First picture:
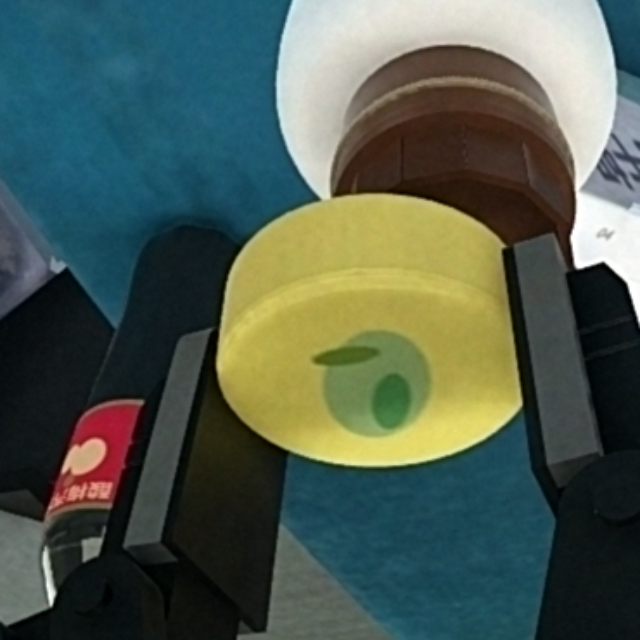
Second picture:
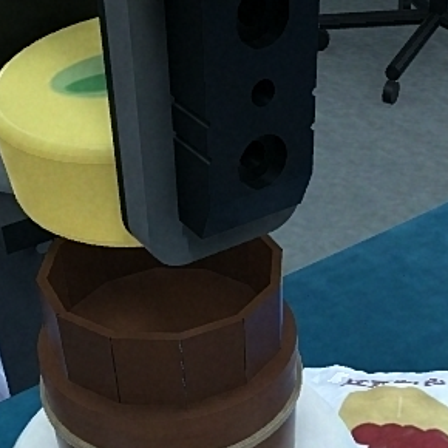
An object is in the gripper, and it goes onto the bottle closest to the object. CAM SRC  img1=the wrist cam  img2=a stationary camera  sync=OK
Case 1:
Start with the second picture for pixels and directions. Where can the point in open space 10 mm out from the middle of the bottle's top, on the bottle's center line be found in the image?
[156, 202]
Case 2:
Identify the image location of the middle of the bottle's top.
[162, 264]
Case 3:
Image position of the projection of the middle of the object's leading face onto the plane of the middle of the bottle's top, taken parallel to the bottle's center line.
[161, 219]
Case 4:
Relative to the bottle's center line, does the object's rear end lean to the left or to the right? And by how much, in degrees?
left, 6 degrees
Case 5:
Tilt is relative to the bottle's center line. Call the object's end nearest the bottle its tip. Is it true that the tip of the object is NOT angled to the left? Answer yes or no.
yes
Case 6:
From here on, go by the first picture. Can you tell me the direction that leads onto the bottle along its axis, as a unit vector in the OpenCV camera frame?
[-0.04, -0.54, 0.84]
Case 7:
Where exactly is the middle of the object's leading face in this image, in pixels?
[375, 299]
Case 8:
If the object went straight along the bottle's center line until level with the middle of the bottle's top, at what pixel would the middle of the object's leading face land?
[377, 257]
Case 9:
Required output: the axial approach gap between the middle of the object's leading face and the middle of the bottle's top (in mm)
8.9 mm
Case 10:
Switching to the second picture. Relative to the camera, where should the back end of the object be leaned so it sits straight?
Away from the camera
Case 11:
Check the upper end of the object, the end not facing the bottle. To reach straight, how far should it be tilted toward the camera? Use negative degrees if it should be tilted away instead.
-3°
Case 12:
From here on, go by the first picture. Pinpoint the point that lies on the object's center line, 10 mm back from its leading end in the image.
[376, 357]
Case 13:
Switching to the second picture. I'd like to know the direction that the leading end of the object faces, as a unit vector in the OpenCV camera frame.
[0.07, 0.71, 0.70]
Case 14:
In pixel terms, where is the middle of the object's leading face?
[156, 166]
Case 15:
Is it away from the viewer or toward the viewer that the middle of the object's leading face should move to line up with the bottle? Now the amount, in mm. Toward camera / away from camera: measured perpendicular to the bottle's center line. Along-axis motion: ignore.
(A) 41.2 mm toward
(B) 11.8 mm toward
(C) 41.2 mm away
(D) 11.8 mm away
B
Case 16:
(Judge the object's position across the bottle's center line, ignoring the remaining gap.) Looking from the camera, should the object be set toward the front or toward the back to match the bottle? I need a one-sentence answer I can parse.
It should be set toward the front.
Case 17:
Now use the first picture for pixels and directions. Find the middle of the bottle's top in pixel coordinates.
[458, 267]
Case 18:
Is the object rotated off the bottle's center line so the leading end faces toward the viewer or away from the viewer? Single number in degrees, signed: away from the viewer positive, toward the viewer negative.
-6
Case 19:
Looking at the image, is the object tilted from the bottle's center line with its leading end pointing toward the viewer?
yes
